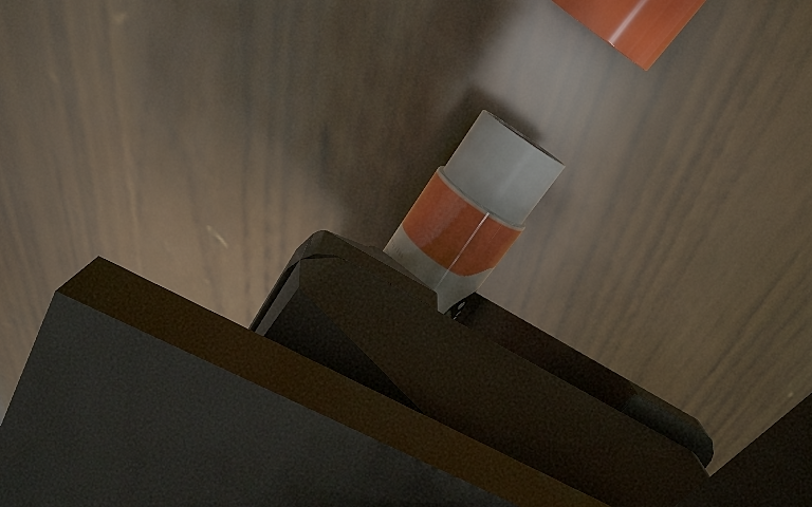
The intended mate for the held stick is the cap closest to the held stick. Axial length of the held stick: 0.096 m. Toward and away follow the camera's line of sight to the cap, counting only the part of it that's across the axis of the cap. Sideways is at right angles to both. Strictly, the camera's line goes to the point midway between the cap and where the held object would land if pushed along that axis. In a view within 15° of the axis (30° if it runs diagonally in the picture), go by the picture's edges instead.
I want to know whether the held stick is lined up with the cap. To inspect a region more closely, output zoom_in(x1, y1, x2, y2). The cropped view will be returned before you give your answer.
zoom_in(270, 0, 730, 460)
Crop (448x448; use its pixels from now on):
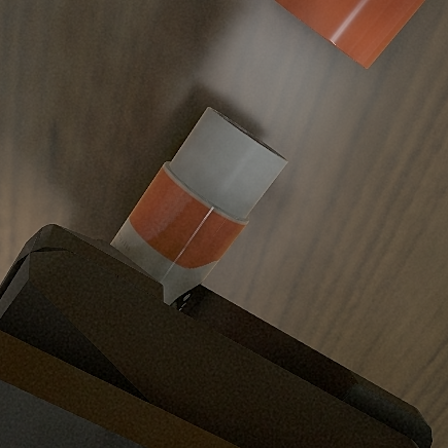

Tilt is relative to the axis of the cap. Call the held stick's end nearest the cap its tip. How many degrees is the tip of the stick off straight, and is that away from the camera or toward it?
10°, away from the camera

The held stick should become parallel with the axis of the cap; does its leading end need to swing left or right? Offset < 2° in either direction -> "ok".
Right

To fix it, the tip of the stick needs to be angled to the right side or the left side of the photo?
It needs to be angled to the right side.

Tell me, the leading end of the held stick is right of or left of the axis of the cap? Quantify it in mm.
Right, 1.5 mm

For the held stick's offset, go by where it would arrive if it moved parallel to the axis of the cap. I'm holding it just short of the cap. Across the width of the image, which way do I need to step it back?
To the left.

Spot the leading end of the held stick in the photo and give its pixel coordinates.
[248, 133]

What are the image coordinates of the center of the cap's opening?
[318, 33]

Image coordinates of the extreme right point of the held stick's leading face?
[288, 161]

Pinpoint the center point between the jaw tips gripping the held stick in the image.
[135, 277]

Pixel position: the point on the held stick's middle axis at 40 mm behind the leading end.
[160, 256]

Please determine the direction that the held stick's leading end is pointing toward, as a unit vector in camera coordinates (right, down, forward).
[0.53, -0.78, -0.33]

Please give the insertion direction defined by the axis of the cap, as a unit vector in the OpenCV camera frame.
[0.52, -0.70, -0.50]

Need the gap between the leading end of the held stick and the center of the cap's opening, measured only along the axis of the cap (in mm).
26.8 mm

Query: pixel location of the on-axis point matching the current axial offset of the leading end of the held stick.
[244, 128]

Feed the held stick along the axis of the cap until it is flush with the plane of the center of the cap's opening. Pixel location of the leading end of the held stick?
[324, 37]

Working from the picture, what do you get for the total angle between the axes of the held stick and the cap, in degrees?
11°
